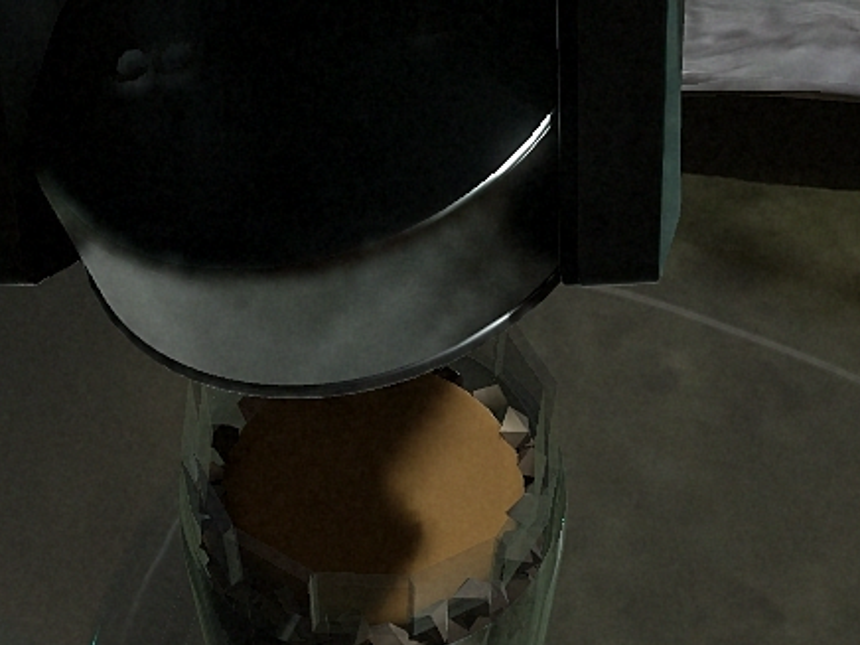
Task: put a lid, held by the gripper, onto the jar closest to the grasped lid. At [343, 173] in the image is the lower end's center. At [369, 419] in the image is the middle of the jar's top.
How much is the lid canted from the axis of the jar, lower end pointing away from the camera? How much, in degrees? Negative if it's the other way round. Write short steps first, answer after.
If it were straight, the lid would be seen about 41° from end-on
It's seen about 44° from end-on
Its rear end leans 44 - 41 = 3° farther from the camera, so its lower end points closer to the camera
=> -3

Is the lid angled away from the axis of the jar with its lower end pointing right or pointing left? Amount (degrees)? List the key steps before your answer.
Lower end at [343, 173]
10 mm back along its center line: [314, 83]
If it were straight, that would be at [339, 83]
The difference has a component of 25.4 px left
At about 13.25 px/mm, that's 25.4 / 13.25 = 1.9 mm
Its rear end leans asin(1.9 / 10) = 11° that way, so its lower end points right
=> right, 11 degrees

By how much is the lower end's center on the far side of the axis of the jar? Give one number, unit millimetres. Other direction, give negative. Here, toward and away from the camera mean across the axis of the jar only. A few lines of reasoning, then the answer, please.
Lower end at [343, 173], jar at [369, 419]
Gap along the axis ≈ 33.2 mm
Pushed straight on, it lands at [353, 401]
Its miss has a component of 18.8 px farther from the camera
Scale that way ≈ 8.54 px/mm
Offset = 18.8 / 8.54 = 2.2 mm
=> 2.2
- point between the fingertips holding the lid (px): [332, 276]
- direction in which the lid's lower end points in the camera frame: [0.24, 0.48, 0.85]
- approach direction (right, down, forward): [0.05, 0.46, 0.88]
